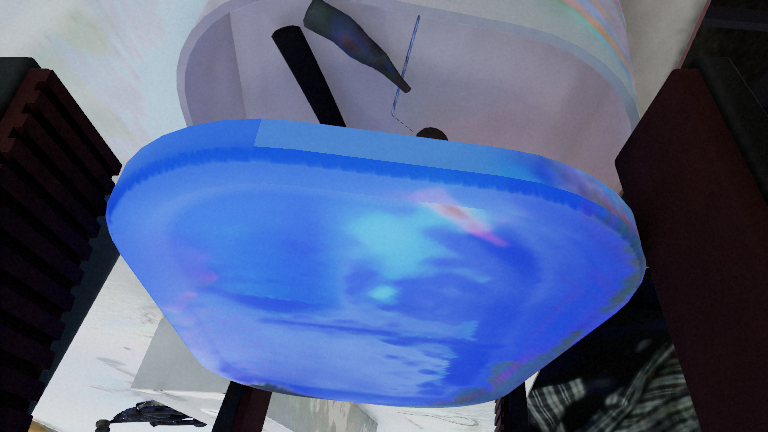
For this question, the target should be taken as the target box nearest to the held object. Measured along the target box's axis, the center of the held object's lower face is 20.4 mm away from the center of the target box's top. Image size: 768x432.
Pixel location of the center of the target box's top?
(383, 232)
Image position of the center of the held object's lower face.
(365, 316)
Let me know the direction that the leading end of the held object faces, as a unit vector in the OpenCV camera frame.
[0.08, -0.83, 0.55]
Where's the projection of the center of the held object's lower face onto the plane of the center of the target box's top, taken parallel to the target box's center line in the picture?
(378, 247)
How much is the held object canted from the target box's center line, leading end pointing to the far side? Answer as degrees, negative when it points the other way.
-1
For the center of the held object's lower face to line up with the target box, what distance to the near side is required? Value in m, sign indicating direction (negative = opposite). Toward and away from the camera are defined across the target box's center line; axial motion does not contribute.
0.008
